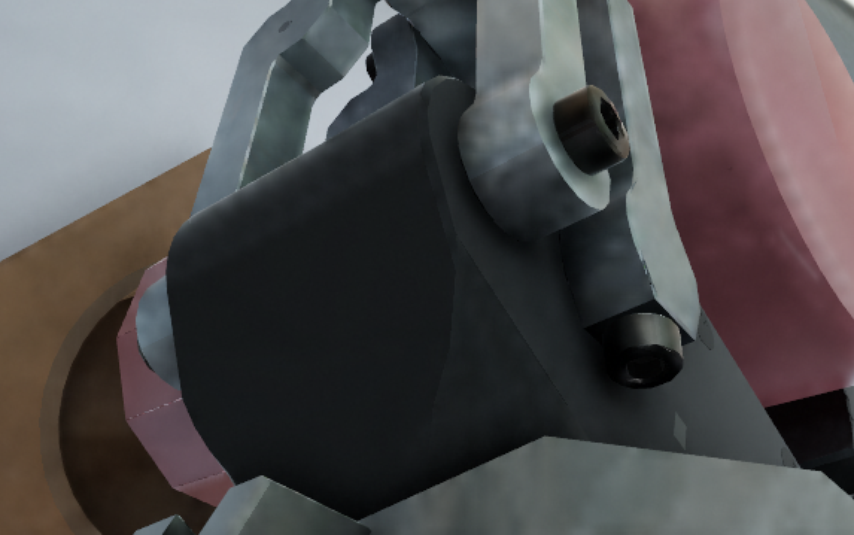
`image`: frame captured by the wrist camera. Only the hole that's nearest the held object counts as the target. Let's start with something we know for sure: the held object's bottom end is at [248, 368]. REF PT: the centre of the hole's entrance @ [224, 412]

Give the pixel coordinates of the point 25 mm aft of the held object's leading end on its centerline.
[326, 337]
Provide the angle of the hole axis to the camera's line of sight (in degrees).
21
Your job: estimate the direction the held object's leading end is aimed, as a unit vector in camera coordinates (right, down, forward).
[-0.79, 0.35, 0.51]
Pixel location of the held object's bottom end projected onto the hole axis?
[251, 406]
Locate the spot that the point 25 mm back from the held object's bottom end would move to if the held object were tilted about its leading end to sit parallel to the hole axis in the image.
[297, 352]
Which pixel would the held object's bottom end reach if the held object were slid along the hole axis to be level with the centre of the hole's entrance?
[221, 376]
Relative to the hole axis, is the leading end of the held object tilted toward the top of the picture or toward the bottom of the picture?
down
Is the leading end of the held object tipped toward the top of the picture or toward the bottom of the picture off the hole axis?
down
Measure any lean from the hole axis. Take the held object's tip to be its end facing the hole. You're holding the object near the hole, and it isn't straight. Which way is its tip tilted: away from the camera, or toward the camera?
toward
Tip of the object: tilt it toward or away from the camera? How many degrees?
Away, 17°
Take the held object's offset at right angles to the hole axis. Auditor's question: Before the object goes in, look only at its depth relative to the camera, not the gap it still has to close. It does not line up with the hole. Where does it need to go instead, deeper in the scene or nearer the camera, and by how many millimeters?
Nearer the camera, 1.2 mm
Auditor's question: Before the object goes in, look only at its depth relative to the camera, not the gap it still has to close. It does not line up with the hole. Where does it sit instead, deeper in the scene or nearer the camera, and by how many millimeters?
Deeper in the scene, 1.2 mm
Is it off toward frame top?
Yes
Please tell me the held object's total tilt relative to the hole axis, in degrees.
18
